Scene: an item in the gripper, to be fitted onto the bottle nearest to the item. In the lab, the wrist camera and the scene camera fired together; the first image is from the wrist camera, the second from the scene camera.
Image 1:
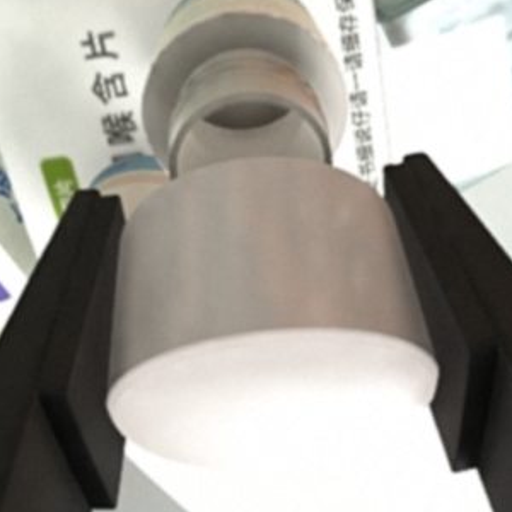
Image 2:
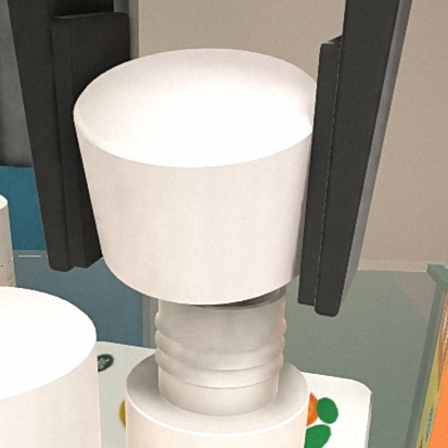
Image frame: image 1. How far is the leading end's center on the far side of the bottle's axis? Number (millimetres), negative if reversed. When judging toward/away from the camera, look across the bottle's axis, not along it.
8.1
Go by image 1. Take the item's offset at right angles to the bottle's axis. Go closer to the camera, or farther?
Closer.
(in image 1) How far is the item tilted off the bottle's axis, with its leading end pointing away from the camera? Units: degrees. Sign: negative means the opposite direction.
-18
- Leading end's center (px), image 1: [259, 254]
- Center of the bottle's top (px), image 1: [251, 168]
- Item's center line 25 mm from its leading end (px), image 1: [274, 408]
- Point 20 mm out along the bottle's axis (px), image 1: [257, 236]
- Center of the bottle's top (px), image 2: [223, 283]
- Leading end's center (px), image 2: [211, 235]
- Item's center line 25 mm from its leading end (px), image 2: [201, 105]
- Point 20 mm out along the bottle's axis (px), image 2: [227, 185]
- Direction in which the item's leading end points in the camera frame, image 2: [0.00, 0.71, 0.71]
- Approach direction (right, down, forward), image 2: [-0.07, 0.88, 0.47]
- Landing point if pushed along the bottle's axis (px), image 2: [209, 297]
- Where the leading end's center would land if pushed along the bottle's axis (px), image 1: [255, 212]
